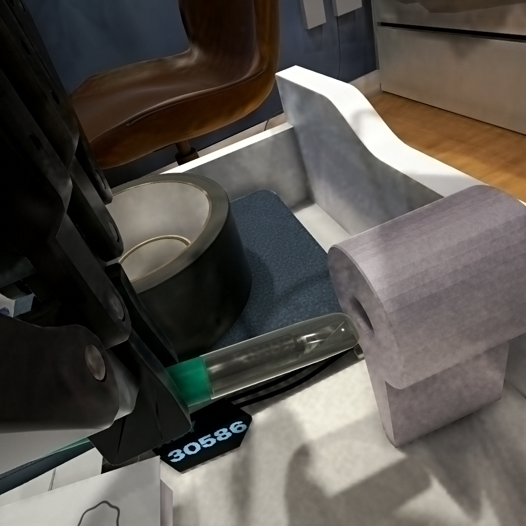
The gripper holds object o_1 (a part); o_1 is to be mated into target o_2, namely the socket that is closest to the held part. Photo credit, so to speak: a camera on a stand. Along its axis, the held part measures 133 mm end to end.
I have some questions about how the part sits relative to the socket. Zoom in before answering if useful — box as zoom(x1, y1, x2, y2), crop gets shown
zoom(200, 210, 450, 460)
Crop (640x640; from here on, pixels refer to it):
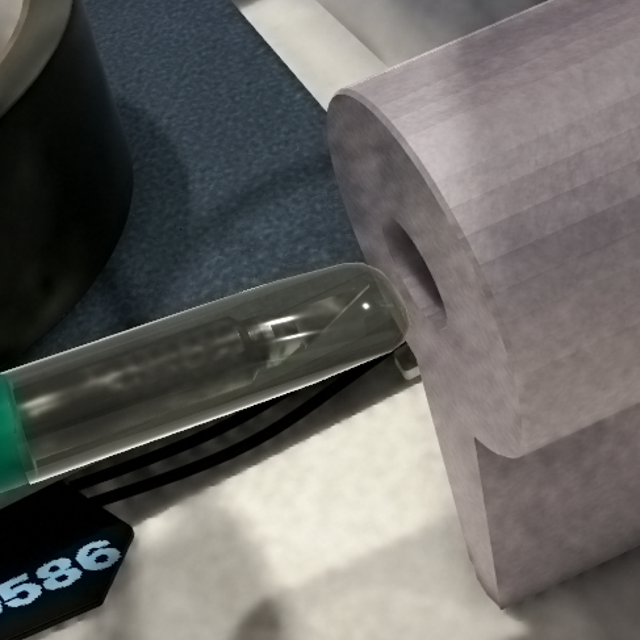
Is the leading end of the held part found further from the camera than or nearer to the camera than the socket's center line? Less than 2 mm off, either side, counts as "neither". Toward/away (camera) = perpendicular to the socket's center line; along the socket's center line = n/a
Nearer
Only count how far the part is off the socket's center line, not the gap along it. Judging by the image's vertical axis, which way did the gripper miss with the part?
Down
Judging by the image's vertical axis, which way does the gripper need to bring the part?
Up
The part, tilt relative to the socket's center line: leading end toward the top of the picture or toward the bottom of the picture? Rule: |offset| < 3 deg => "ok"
Down
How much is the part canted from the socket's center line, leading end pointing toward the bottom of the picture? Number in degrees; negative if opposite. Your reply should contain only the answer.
5
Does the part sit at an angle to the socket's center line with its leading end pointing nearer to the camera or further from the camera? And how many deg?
6 deg further
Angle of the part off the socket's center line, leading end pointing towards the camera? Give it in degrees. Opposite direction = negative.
-6
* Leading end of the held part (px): (396, 295)
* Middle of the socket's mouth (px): (412, 271)
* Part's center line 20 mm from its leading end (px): (233, 351)
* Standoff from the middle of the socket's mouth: 4 mm
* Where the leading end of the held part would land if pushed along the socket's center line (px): (426, 282)
